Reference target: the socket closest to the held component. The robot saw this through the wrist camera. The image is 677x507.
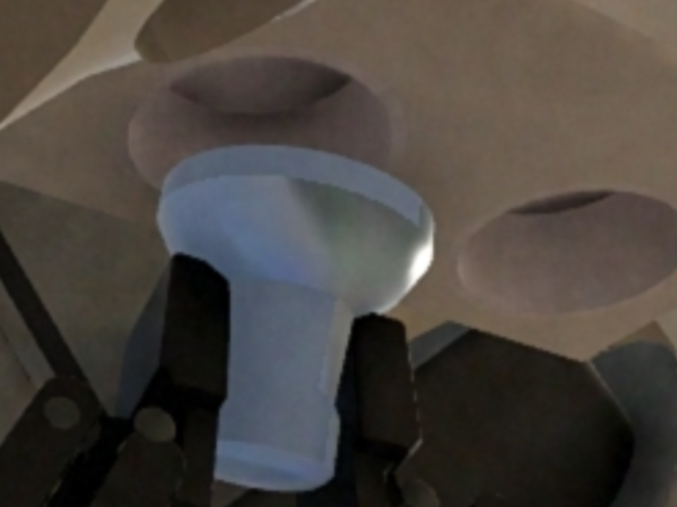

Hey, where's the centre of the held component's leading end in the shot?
(296, 212)
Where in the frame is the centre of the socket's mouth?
(260, 143)
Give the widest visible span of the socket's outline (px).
264 px
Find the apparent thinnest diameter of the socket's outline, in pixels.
160 px
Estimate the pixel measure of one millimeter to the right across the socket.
7.4
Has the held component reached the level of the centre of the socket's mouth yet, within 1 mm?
no
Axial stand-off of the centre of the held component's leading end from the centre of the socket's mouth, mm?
11 mm
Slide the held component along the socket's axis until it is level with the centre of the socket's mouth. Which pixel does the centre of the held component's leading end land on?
(293, 142)
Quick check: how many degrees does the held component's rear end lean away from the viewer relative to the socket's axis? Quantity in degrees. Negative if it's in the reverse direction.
8
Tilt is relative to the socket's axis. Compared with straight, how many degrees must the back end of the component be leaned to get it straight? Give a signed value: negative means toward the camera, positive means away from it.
-8°
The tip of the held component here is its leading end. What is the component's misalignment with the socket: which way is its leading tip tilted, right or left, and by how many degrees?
Right, 11 degrees
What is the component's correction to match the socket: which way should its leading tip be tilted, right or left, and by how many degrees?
Left, 11 degrees
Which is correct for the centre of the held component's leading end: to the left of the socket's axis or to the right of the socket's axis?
right
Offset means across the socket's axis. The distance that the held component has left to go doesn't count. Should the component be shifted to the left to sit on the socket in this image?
Yes
